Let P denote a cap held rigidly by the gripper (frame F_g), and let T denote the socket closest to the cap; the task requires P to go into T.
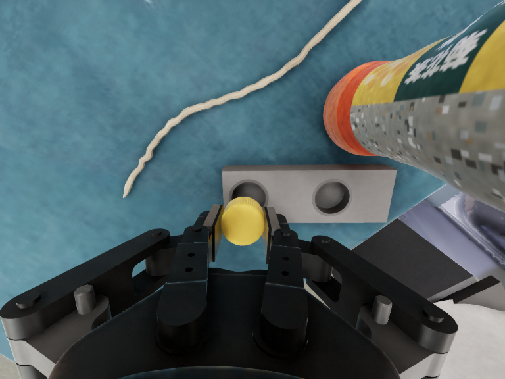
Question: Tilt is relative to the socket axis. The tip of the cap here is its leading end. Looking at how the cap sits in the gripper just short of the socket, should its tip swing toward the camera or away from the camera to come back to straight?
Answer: Its tip should swing 10.0° toward the camera.

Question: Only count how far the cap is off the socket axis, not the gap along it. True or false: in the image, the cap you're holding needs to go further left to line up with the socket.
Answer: False

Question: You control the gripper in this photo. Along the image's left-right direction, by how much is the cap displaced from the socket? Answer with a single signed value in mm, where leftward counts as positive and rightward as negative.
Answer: +2.4 mm

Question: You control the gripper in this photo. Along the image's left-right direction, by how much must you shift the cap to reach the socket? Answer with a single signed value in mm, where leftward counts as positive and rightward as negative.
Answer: -2.4 mm
